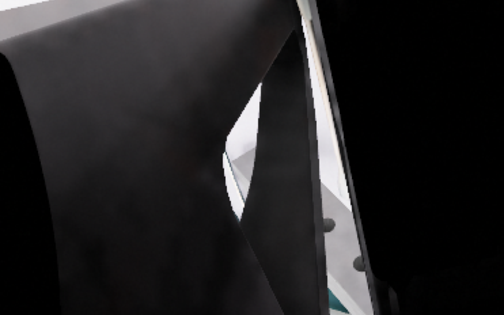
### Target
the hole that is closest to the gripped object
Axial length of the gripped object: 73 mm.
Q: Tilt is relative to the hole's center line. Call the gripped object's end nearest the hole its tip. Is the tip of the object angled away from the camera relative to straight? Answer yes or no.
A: yes
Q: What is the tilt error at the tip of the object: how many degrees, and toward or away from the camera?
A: 7° away from the camera
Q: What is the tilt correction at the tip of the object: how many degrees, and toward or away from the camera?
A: 7° toward the camera
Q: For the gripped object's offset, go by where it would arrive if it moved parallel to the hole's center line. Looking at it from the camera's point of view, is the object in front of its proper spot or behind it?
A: behind
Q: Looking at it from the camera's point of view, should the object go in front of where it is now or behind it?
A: front
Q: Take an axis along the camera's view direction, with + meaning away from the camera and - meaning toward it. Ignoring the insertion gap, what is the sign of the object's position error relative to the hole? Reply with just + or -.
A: +
